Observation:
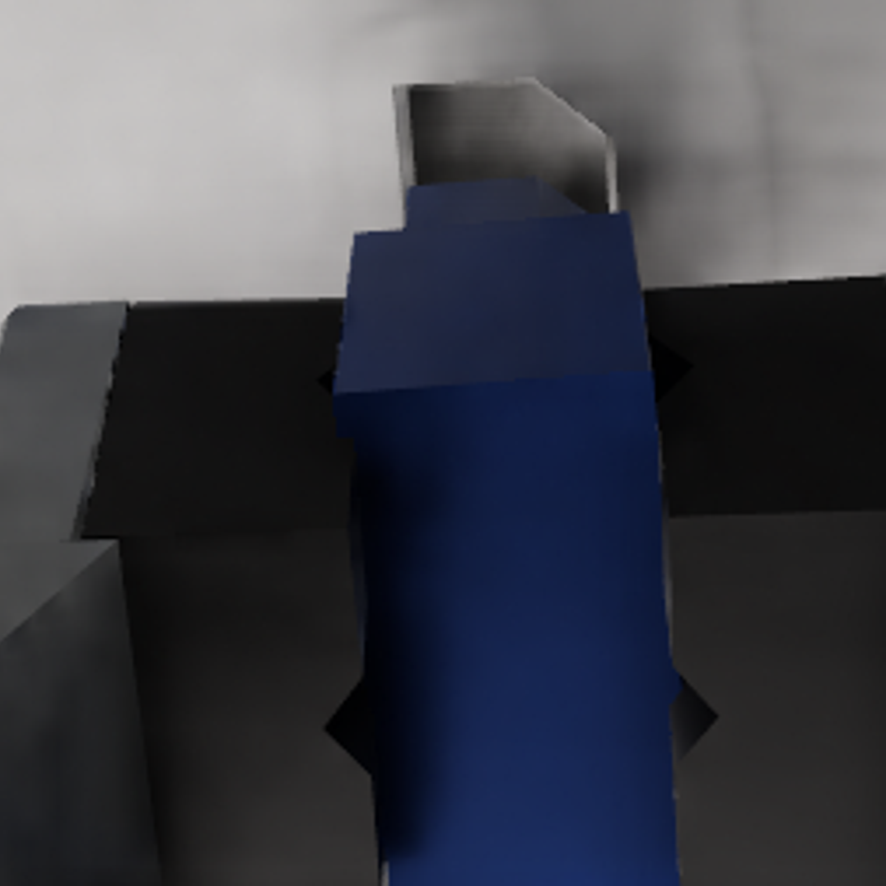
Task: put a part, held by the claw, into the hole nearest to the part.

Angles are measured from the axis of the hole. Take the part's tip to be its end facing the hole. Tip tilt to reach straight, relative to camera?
11° toward the camera.
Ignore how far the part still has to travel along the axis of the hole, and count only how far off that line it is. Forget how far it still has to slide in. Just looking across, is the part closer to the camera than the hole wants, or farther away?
farther away
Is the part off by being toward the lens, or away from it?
Away from the lens, 2 mm.
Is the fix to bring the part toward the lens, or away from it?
Toward the lens, 2 mm.
